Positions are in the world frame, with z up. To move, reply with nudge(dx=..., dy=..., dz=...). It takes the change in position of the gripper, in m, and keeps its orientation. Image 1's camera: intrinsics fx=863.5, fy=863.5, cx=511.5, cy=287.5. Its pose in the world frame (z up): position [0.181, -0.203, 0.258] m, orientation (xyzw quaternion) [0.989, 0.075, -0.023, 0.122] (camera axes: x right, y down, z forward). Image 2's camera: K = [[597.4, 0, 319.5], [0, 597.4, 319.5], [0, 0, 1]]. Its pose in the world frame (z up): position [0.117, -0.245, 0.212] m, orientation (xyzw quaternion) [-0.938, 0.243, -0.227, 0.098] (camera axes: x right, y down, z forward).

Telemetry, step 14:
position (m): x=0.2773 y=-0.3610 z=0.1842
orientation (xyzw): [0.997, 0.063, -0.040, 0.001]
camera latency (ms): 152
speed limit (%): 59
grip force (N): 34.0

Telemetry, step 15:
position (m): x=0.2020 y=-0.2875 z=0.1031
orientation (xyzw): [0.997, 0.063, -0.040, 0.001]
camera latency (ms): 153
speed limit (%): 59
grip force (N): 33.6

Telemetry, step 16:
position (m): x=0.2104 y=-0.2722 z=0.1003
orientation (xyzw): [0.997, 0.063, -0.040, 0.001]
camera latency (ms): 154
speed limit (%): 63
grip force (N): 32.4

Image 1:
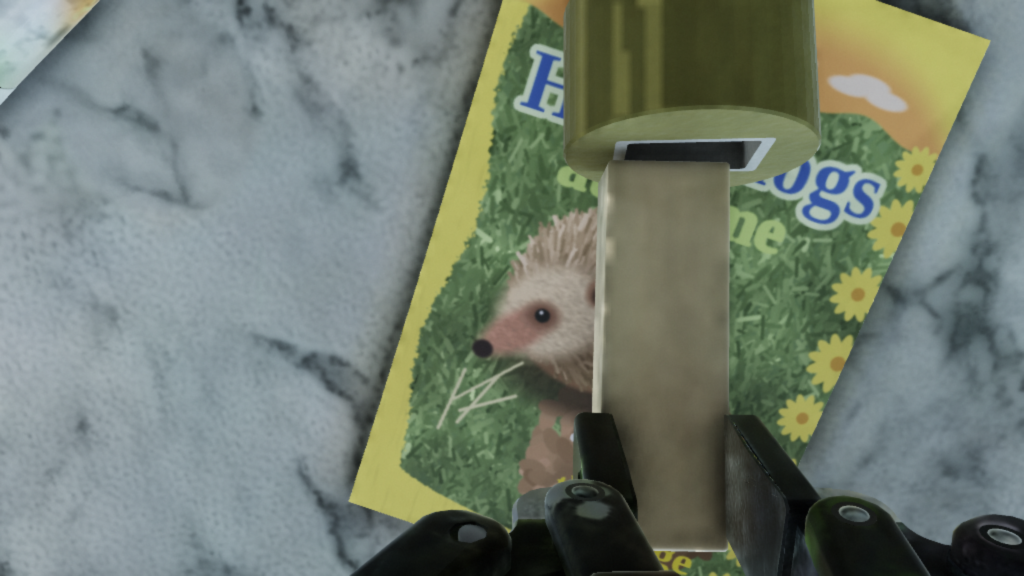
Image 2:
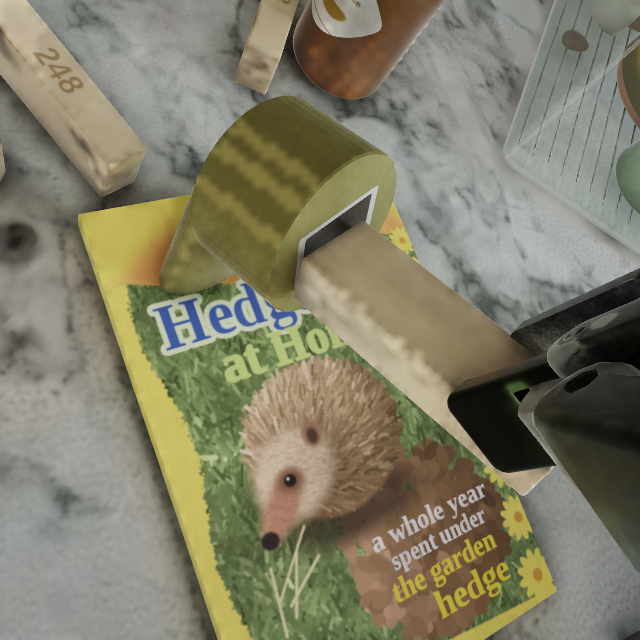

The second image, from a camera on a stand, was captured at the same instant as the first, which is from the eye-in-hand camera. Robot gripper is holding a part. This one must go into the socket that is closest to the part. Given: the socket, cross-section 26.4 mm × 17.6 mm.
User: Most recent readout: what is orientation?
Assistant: [0.997, 0.063, -0.040, 0.001]
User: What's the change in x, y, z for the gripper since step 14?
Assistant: x=-0.0669 y=0.0888 z=-0.0839
